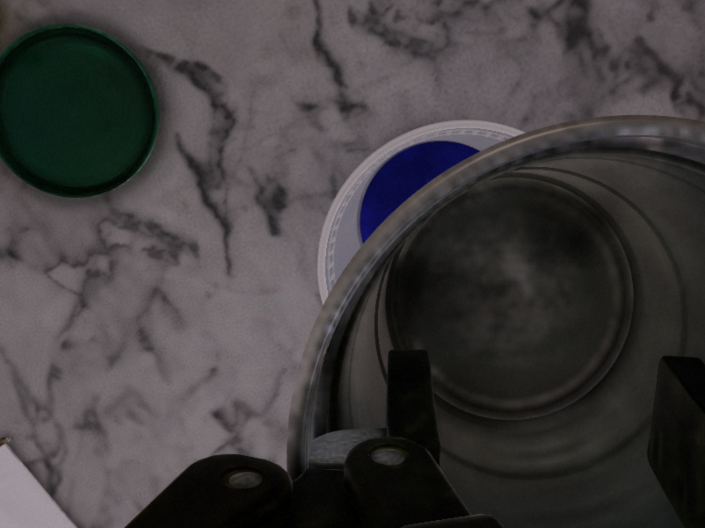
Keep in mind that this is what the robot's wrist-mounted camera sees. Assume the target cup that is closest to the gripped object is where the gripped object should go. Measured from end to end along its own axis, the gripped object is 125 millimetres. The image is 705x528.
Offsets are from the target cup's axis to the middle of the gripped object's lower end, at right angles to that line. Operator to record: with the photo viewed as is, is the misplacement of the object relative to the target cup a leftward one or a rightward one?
Leftward
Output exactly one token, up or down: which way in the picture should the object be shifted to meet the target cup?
down
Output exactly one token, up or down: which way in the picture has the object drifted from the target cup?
up
